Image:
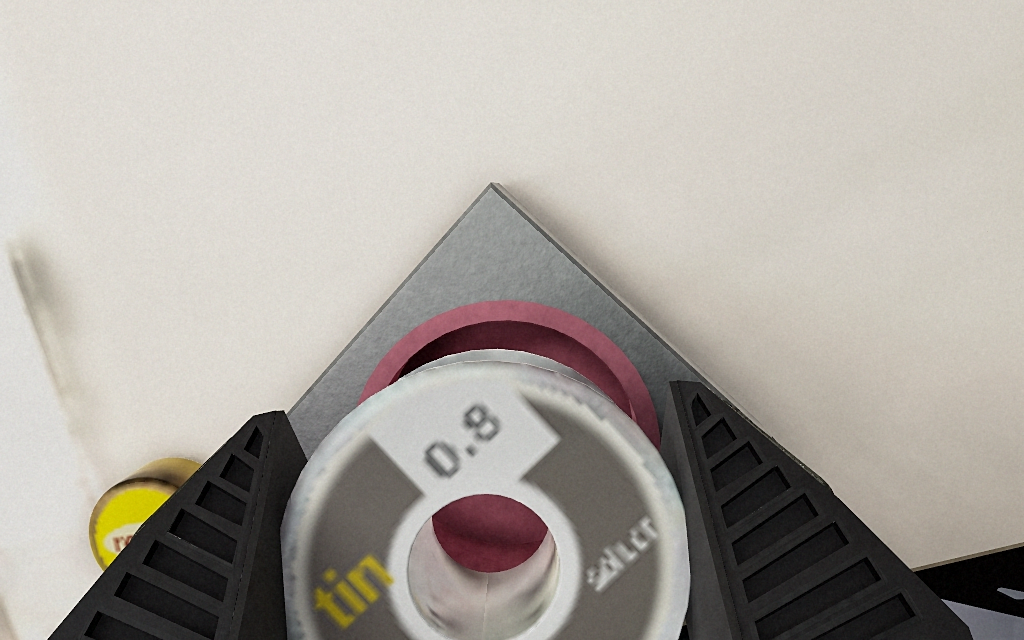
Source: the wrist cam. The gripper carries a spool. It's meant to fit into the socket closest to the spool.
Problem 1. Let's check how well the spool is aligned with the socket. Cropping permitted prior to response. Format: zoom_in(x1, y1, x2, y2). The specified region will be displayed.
zoom_in(190, 80, 750, 640)
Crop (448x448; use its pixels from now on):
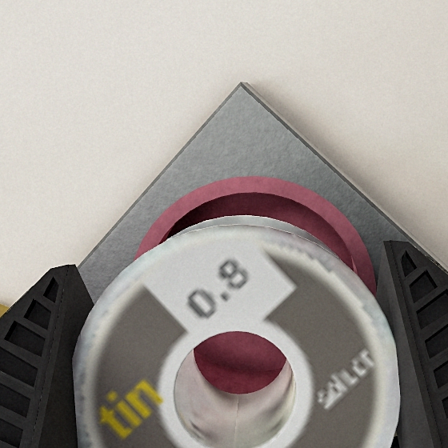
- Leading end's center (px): (240, 345)
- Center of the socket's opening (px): (250, 299)
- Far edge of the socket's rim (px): (230, 399)
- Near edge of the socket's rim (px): (272, 193)
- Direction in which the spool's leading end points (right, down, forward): [-0.01, -0.01, 1.00]
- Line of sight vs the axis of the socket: 20°
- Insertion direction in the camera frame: [0.06, -0.16, 0.98]
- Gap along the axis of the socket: 30.0 mm
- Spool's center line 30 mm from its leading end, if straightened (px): (226, 417)
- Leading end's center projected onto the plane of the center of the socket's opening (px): (250, 299)
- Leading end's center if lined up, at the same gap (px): (241, 345)
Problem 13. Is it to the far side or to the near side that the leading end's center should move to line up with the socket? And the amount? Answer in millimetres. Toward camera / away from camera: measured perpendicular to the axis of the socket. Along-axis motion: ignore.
0.0 mm
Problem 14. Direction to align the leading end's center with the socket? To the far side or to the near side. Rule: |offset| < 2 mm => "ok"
ok
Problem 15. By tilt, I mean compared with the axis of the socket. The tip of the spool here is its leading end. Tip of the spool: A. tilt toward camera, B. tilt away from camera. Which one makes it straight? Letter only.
A
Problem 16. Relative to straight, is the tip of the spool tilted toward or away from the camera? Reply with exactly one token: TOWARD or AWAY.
AWAY
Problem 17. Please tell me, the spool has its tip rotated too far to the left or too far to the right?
Too far to the left.
